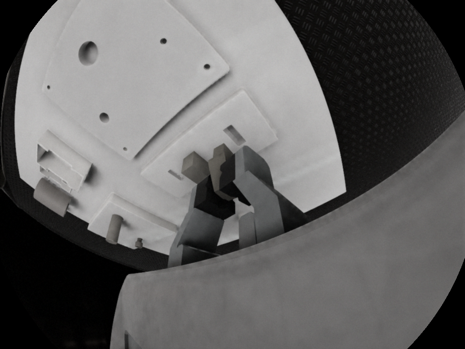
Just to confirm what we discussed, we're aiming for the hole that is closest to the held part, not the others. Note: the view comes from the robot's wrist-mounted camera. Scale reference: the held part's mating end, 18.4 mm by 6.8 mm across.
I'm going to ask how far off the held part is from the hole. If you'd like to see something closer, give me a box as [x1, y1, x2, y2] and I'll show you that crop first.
[170, 80, 270, 180]
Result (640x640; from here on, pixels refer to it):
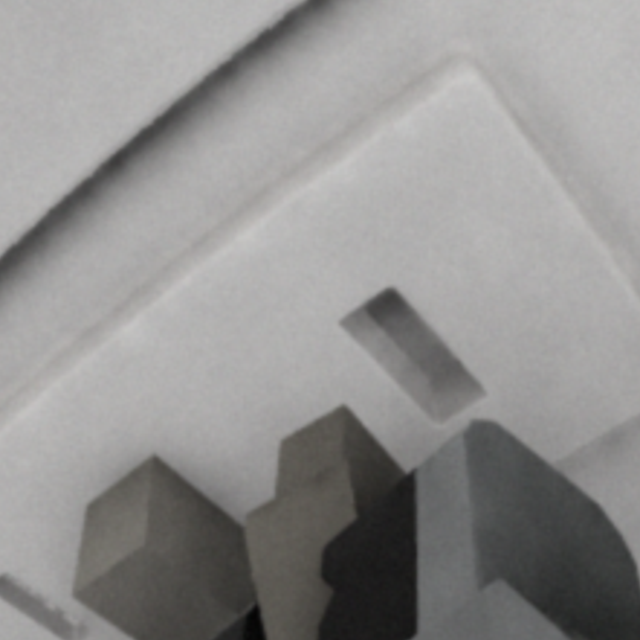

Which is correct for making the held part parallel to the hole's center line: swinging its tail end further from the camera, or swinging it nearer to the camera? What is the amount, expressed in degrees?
0.9° further

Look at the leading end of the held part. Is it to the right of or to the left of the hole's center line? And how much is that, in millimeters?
6.0 mm left

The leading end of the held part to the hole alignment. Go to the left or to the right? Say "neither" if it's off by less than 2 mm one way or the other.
Right

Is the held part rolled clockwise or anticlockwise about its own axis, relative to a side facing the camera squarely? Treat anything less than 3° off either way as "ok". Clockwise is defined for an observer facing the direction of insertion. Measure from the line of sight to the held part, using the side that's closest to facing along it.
Anticlockwise

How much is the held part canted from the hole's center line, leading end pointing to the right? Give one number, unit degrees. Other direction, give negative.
4.0

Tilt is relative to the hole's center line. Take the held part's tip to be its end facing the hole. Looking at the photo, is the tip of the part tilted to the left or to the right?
To the right.

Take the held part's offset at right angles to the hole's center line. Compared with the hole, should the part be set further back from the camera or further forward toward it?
Further back

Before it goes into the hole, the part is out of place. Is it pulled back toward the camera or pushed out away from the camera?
Pulled back

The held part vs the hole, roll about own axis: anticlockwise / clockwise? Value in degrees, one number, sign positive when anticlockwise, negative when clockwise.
-2.6

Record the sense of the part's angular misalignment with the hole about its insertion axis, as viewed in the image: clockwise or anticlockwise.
clockwise

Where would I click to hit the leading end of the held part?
(374, 491)

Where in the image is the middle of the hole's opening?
(415, 360)

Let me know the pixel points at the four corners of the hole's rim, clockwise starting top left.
(336, 323), (391, 285), (489, 396), (437, 428)

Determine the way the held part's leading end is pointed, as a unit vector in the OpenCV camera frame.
[-0.02, -0.73, 0.68]

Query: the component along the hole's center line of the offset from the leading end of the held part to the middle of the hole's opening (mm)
31.2

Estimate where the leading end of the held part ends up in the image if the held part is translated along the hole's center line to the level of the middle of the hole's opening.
(353, 304)

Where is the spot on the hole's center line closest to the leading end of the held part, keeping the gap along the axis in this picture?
(449, 551)
